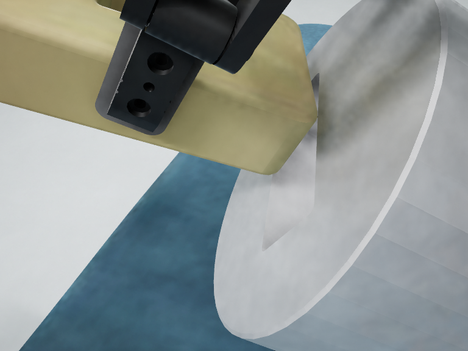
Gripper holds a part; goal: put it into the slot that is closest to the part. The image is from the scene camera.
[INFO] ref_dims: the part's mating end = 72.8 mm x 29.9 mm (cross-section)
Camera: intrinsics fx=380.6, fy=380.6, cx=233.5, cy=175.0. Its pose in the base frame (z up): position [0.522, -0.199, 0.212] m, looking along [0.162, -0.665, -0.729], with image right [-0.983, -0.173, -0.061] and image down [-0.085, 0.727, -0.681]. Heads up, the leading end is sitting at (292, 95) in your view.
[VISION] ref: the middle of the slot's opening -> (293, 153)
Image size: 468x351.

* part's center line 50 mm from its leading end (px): (174, 52)

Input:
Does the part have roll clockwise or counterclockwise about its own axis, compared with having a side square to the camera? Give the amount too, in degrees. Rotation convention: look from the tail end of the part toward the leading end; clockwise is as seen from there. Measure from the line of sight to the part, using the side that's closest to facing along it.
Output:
clockwise, 32 deg

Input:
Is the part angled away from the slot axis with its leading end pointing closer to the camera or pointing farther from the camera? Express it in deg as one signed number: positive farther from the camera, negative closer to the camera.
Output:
4

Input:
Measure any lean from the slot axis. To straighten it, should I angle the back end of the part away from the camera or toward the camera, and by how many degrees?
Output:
Away from the camera, 4 degrees

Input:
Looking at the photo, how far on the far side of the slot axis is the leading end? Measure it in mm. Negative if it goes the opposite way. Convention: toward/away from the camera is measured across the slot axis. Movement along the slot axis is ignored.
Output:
18

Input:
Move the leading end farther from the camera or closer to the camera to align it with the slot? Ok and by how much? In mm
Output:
closer, 18 mm
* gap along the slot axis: 6 mm

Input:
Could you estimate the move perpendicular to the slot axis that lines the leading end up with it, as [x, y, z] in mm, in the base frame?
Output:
[2.9, 26.1, -4.9]

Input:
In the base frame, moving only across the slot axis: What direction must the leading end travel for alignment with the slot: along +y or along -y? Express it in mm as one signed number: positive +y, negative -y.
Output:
26

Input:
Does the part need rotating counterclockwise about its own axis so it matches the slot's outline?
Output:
no

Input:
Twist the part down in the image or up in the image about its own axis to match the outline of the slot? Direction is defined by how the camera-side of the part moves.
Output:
down

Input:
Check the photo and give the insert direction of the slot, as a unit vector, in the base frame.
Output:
[-0.86, 0.00, -0.50]
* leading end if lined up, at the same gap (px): (279, 146)
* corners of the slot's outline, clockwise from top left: (319, 70), (313, 210), (260, 253), (280, 118)
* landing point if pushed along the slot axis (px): (305, 101)

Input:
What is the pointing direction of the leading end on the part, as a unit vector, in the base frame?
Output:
[-0.89, -0.14, -0.43]
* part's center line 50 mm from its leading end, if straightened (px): (181, 34)
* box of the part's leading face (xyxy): [273, 26, 321, 174]
